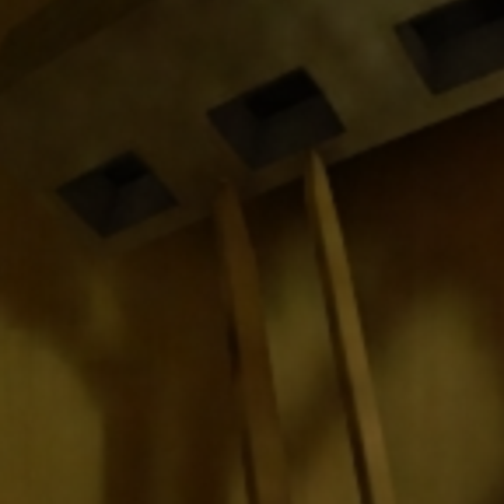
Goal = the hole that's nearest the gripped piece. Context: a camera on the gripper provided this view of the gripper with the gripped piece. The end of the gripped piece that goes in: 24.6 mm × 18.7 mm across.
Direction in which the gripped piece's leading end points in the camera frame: [-0.14, -0.88, 0.45]

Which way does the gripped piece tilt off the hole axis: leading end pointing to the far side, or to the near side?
Near side

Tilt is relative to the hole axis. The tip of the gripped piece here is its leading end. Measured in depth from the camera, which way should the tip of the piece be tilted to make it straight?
Away from the camera
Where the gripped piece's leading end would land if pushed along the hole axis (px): [269, 165]

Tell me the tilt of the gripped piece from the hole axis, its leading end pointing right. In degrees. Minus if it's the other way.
-12

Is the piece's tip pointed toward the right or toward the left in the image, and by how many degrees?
Toward the left, 12°

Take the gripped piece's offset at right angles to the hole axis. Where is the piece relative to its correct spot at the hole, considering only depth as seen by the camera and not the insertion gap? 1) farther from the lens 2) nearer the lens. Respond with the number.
1

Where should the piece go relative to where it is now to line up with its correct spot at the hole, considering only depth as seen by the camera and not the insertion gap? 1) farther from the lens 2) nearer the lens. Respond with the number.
2
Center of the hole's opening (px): [275, 121]
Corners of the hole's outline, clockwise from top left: [202, 113], [303, 65], [349, 131], [251, 172]

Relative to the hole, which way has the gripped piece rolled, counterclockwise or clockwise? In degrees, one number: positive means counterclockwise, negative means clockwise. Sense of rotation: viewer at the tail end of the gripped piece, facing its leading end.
-9

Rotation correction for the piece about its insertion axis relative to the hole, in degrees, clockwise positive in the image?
-9
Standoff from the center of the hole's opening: 2.1 mm
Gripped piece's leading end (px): [269, 171]

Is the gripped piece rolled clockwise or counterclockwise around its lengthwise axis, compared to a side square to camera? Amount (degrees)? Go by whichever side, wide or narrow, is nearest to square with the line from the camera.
Counterclockwise, 16 degrees
